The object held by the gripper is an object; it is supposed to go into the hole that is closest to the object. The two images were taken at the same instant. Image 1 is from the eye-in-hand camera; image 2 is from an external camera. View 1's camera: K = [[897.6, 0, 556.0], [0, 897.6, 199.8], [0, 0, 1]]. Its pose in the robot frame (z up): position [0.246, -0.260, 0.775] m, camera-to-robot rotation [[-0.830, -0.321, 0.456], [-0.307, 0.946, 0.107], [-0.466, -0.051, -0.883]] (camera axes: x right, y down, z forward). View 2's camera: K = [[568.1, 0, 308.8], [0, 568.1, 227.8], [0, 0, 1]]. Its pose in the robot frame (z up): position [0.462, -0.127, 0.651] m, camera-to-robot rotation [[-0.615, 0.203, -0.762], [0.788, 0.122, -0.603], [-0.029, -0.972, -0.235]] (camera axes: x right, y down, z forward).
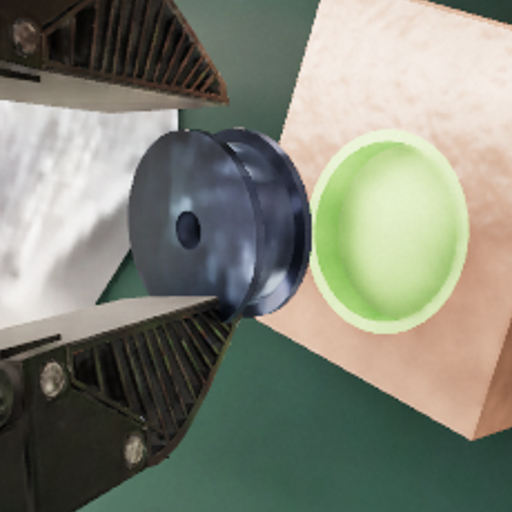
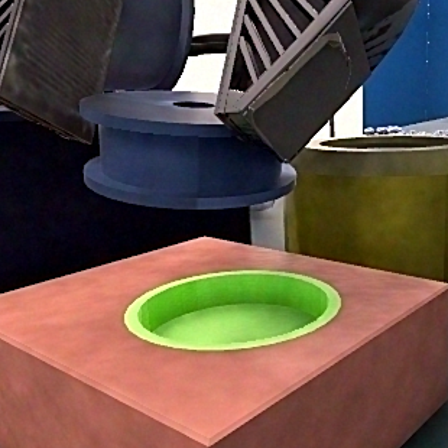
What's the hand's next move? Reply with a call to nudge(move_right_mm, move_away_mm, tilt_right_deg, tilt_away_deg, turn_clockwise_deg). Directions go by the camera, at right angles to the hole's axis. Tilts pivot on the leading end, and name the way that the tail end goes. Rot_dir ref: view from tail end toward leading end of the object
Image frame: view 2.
nudge(6.8, 10.3, -5, 7, 0)
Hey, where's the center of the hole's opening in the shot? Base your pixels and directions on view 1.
(383, 230)
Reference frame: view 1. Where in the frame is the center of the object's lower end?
(245, 222)
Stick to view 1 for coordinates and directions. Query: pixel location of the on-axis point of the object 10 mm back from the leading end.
(206, 227)
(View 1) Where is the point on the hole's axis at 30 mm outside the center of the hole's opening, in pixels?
(292, 228)
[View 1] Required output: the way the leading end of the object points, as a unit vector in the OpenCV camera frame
[0.53, -0.08, 0.85]
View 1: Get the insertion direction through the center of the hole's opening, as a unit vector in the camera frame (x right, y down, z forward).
[0.47, 0.05, 0.88]
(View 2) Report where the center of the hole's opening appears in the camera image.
(235, 303)
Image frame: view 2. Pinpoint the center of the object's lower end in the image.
(193, 177)
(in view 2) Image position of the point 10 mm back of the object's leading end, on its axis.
(194, 126)
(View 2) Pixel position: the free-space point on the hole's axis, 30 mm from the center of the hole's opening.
(226, 173)
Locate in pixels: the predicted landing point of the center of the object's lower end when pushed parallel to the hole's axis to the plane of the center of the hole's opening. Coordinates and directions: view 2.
(205, 323)
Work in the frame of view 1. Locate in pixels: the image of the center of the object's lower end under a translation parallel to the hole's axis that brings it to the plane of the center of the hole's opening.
(343, 226)
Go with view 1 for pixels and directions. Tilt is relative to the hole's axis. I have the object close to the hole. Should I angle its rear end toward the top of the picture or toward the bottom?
Top
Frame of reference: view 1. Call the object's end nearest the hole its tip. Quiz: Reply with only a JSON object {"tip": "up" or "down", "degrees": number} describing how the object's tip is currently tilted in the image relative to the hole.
{"tip": "up", "degrees": 8}
